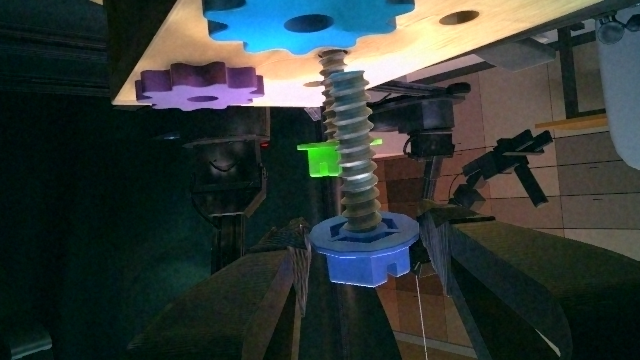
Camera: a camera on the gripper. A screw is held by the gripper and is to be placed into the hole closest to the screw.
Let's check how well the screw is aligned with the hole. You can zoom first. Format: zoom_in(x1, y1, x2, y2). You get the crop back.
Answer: zoom_in(170, 0, 470, 300)
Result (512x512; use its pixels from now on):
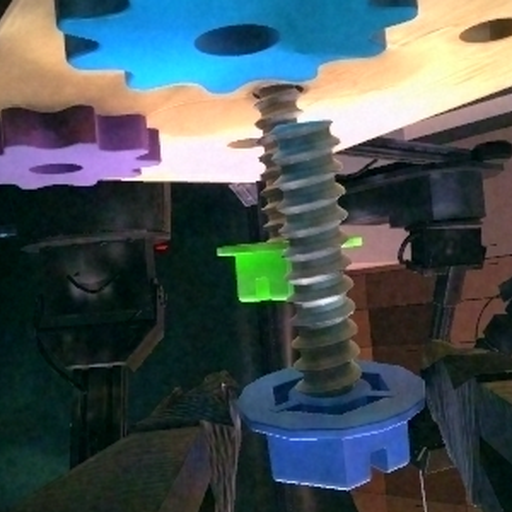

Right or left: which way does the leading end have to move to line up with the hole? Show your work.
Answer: Leading end at (299, 122), hole at (237, 41)
Gap along the axis ≈ 11.2 mm
Pushed straight in, it lands at (293, 54)
Its miss has a component of 54.1 px right
Scale that way ≈ 6.33 px/mm
Offset = 54.1 / 6.33 = 8.5 mm
So: left

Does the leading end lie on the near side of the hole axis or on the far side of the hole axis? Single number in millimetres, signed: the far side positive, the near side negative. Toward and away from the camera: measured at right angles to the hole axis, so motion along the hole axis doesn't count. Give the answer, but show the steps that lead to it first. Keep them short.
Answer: Leading end at (299, 122), hole at (237, 41)
Gap along the axis ≈ 11.2 mm
Pushed straight in, it lands at (293, 54)
Its miss has a component of 18.5 px to the far side
Scale that way ≈ 2.17 px/mm
Offset = 18.5 / 2.17 = 8.5 mm
So: 8.5

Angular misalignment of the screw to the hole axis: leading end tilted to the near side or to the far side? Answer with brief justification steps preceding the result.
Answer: If it were straight, the screw would be seen about 76° from end-on
It's seen about 91° from end-on
Its tail end leans 91 - 76 = 15° to the far side, so its leading end points to the near side
So: near side

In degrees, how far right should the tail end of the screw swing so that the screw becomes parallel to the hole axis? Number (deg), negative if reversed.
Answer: -1

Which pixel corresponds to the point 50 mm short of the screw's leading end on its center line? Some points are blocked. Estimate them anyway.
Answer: (328, 407)

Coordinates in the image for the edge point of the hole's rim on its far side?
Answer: (240, 56)

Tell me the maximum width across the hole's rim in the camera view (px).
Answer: 87 px

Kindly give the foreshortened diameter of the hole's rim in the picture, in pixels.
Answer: 31 px

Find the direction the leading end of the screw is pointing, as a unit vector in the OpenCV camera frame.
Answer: [-0.12, -0.96, -0.24]

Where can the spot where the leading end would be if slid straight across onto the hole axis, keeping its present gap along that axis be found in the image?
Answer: (244, 114)

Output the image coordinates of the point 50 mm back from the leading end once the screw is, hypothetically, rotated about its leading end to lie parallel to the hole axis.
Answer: (329, 427)
